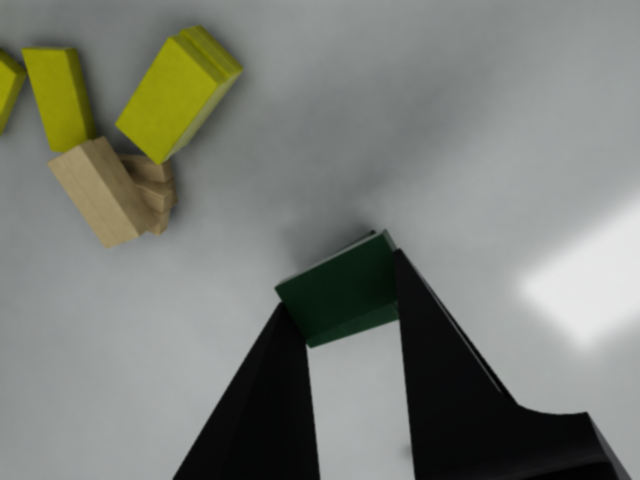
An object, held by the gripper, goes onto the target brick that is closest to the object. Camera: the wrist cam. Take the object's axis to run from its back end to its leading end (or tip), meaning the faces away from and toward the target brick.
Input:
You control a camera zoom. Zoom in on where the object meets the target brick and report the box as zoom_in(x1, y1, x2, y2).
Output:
zoom_in(180, 90, 520, 430)
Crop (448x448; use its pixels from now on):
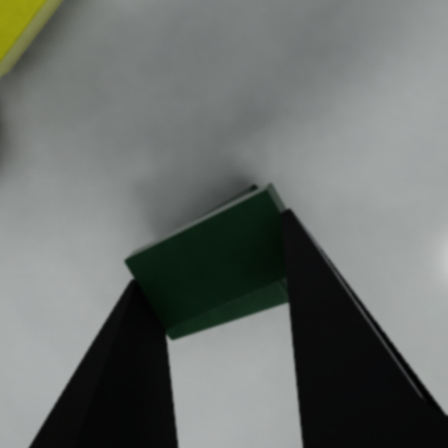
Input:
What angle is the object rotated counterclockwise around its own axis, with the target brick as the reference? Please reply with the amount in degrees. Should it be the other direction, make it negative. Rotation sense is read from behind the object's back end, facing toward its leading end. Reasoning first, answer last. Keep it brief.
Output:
Across its leading end, its midline runs from x=198, y=218 to x=240, y=289
Matched to the target brick, that would run from x=199, y=217 to x=239, y=289
So it's rolled about 1° counterclockwise
Answer: +1
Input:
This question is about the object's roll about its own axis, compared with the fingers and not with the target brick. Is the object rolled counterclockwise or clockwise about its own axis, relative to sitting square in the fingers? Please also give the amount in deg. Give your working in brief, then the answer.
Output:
Across its leading end, its midline runs from x=198, y=218 to x=240, y=289
Square in the fingers, that would run from x=199, y=217 to x=239, y=289
So it's rolled about 1° counterclockwise
Answer: counterclockwise, 1°
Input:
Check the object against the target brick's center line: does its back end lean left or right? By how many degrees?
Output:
left, 4°
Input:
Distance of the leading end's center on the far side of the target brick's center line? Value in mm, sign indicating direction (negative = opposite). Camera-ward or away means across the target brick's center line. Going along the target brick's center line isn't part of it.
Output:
-19.7
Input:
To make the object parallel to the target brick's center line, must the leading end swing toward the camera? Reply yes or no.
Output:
yes
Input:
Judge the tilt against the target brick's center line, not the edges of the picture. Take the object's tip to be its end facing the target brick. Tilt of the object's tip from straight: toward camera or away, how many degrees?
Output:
Away, 12°
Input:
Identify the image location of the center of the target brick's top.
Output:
x=208, y=295
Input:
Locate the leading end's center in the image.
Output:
x=219, y=254
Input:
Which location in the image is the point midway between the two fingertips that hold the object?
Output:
x=217, y=254
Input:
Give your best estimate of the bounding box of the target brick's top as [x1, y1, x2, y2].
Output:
[129, 239, 294, 343]
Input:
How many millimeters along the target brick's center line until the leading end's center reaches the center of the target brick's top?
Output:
6.6 mm
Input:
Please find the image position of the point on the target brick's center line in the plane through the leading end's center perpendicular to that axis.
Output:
x=202, y=310
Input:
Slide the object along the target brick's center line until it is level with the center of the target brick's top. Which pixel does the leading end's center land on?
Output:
x=226, y=240
